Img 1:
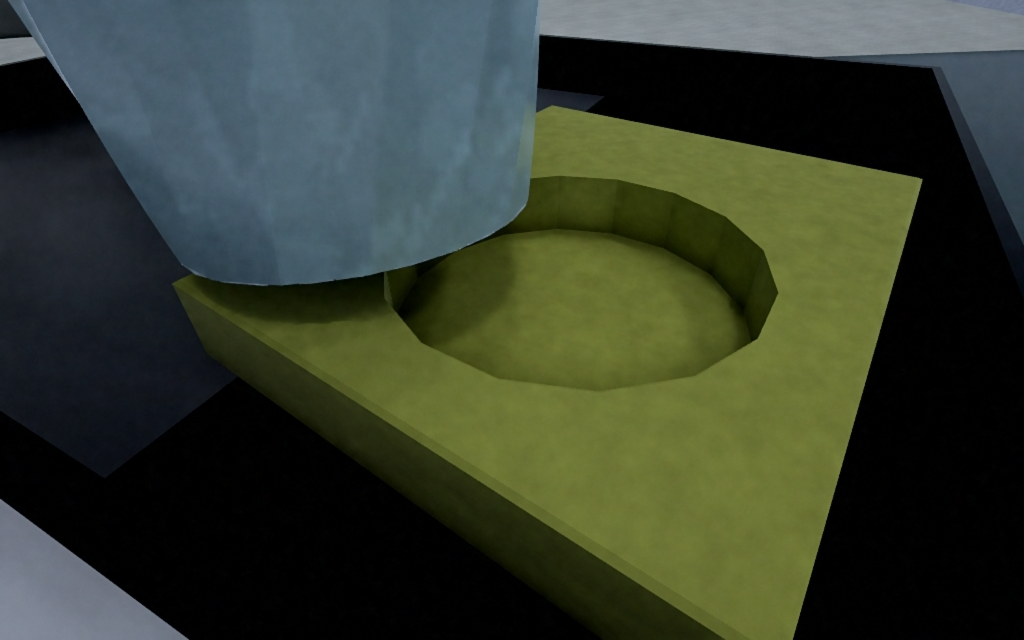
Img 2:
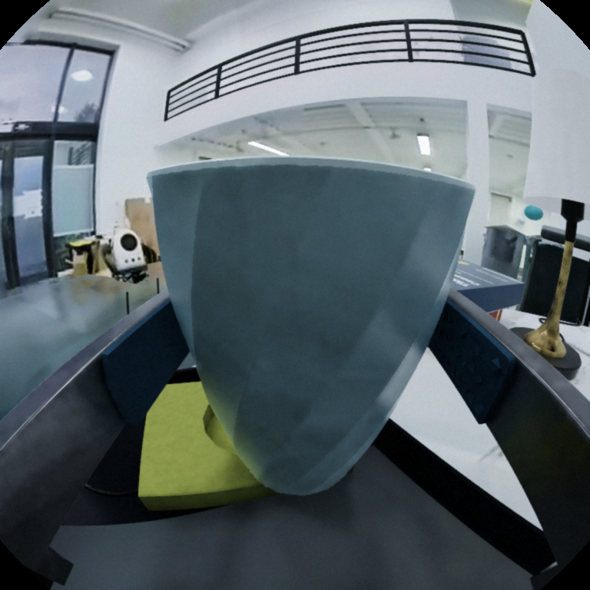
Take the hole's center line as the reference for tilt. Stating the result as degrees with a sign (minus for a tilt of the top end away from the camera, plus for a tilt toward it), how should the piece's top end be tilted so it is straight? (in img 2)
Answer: -9°

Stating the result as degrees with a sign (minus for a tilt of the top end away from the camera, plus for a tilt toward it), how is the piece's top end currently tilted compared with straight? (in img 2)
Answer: +9°

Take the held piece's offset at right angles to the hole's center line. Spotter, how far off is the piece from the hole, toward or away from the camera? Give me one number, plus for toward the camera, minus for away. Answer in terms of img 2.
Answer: +28 mm

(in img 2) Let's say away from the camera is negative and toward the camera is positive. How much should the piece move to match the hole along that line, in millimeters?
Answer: -28 mm

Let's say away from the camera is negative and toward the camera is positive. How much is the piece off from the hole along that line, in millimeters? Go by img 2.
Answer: +28 mm

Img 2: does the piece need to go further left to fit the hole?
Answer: yes

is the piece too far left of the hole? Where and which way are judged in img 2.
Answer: no

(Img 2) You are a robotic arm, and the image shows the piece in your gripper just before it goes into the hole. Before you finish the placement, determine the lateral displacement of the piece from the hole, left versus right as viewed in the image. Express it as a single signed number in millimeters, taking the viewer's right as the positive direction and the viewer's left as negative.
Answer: +24 mm
